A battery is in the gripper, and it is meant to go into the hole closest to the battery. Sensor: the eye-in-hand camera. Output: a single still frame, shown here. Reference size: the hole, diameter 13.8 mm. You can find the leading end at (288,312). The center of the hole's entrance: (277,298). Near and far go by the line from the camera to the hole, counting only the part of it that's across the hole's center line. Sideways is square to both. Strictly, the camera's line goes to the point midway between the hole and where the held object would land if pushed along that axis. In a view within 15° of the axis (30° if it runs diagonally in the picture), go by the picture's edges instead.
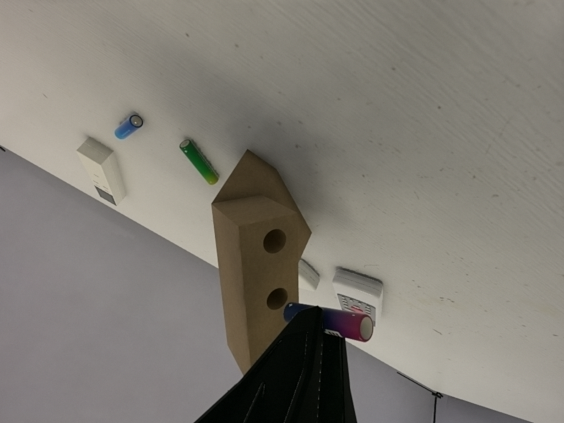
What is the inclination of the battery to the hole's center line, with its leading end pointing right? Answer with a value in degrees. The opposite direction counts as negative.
-23

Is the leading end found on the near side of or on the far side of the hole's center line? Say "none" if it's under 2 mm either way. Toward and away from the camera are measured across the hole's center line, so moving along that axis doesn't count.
near side

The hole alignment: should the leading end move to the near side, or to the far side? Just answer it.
far side

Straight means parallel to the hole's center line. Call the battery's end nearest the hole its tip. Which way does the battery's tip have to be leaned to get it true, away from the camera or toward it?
Toward

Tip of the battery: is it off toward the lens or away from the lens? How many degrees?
Away from the lens, 10°
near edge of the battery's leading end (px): (282,306)
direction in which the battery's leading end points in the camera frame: [-0.64, 0.13, 0.75]
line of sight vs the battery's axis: 42°
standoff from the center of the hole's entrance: 20.8 mm
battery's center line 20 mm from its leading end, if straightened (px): (312,337)
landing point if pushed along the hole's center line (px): (269,291)
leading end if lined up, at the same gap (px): (297,319)
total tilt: 25°
